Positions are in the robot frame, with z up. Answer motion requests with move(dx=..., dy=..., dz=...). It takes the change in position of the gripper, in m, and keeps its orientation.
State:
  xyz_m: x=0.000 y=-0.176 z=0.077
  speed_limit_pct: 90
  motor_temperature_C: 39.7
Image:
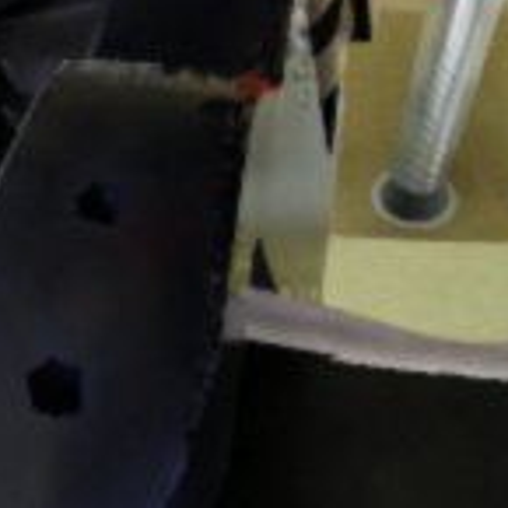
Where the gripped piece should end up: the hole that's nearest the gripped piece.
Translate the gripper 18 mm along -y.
move(dx=0.000, dy=-0.018, dz=0.000)
